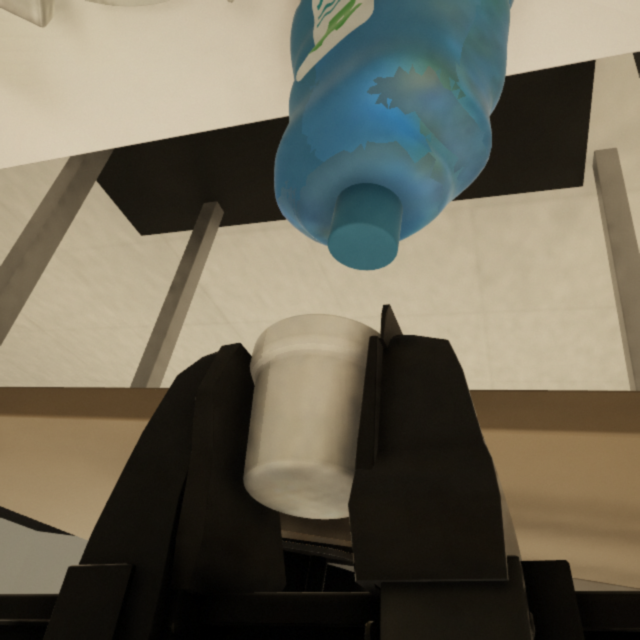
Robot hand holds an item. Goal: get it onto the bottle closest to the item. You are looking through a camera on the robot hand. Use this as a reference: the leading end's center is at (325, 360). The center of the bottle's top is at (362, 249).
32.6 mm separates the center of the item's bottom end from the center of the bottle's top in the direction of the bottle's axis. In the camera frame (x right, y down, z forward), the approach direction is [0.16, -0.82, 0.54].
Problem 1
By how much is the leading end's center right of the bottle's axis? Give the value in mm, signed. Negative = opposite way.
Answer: -3
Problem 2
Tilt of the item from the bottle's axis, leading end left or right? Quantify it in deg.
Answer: 2° left
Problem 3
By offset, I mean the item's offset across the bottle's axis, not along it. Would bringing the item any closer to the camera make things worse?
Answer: Yes
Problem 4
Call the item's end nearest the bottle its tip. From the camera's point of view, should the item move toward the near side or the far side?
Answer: Toward the far side.
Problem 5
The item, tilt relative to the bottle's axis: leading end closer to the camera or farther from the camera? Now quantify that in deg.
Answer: 8° farther
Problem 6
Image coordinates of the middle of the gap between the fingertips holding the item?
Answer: (323, 356)
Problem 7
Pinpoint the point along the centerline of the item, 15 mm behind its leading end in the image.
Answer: (315, 438)
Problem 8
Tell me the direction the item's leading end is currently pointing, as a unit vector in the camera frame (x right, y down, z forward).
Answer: [0.11, -0.74, 0.66]
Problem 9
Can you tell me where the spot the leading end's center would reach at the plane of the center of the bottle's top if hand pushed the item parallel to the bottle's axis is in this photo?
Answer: (350, 223)
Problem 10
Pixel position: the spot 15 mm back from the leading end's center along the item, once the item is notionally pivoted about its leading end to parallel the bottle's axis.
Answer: (310, 443)
